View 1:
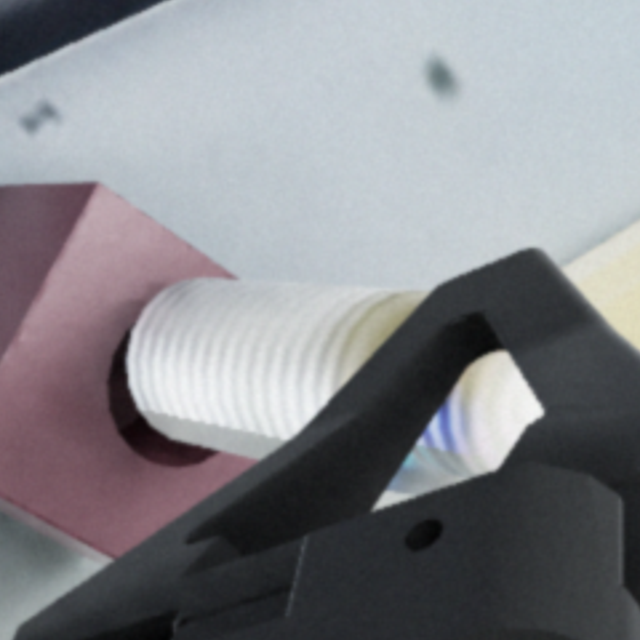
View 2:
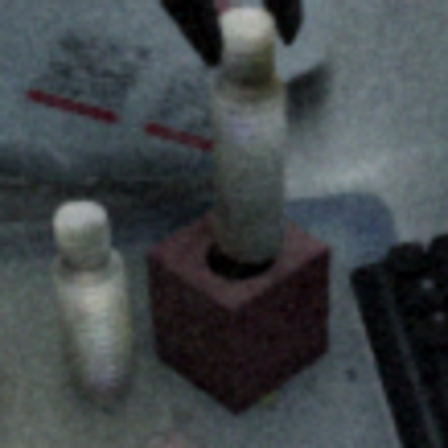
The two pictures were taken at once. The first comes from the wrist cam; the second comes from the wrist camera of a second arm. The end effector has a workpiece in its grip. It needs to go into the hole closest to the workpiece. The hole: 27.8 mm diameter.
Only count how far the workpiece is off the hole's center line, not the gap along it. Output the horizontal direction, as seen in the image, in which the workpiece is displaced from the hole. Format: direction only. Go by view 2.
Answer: right

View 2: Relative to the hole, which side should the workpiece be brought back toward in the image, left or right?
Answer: Left

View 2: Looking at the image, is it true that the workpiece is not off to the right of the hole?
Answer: No
